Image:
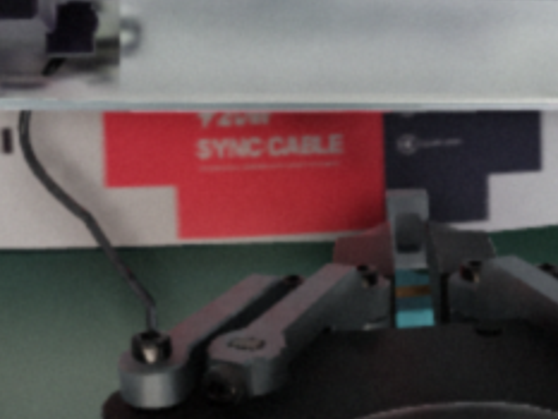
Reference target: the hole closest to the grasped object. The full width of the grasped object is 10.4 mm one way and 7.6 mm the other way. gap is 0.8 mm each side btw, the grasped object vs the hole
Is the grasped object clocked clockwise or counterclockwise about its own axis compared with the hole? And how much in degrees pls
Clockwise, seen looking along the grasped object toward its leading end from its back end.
Unclear from this view: probably between 11° clockwise and 17° counterclockwise. A closer look or another angle would help.
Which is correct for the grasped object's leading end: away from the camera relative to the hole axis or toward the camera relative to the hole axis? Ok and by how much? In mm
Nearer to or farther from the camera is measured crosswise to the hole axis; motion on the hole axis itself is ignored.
Can't tell exactly from this view: probably between 10 mm toward and 0 mm. I'd look again from closer, or from another side.
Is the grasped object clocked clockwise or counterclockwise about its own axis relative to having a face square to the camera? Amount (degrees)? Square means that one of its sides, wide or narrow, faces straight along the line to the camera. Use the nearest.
Unclear from this view: probably between 3° clockwise and 25° counterclockwise. I'd look again from closer, or from another side.
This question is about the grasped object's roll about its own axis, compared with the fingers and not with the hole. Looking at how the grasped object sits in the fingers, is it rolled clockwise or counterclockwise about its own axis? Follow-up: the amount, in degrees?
Hard to tell from this view: somewhere between 9° clockwise and 20° counterclockwise. I'd look again from closer, or from another side.
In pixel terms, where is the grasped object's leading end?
(408, 265)
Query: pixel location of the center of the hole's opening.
(409, 291)
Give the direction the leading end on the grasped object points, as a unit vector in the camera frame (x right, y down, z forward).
[0.03, 1.00, 0.07]
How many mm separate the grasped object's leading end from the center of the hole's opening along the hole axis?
8 mm
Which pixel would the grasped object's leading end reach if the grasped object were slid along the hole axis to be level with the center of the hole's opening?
(409, 293)
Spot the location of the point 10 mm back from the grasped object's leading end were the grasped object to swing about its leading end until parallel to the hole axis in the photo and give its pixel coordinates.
(407, 227)
